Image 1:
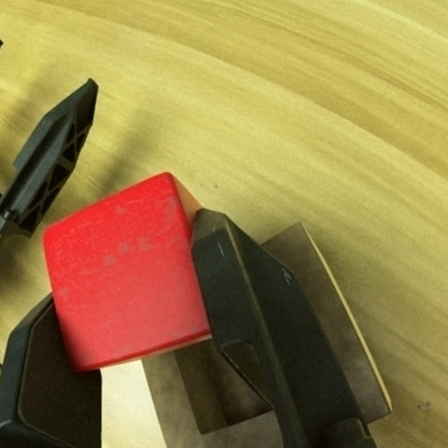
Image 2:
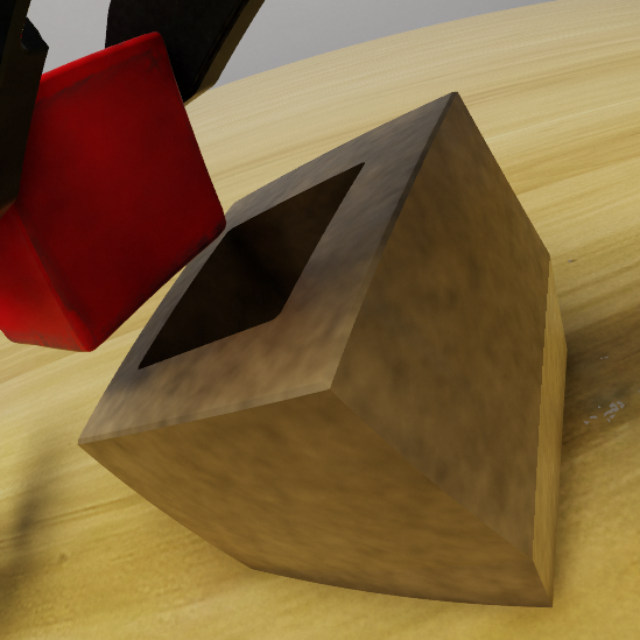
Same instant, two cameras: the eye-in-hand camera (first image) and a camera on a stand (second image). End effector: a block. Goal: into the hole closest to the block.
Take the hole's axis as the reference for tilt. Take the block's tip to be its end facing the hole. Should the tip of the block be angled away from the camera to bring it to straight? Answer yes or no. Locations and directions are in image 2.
no

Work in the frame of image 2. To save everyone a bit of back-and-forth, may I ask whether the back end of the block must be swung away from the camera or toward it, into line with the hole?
Away

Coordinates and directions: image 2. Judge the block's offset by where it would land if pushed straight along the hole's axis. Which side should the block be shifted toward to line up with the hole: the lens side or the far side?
the lens side

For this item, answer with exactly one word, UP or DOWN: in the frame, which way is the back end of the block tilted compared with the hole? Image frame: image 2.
UP

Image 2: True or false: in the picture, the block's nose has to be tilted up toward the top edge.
True

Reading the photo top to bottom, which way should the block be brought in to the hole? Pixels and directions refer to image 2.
Toward the top
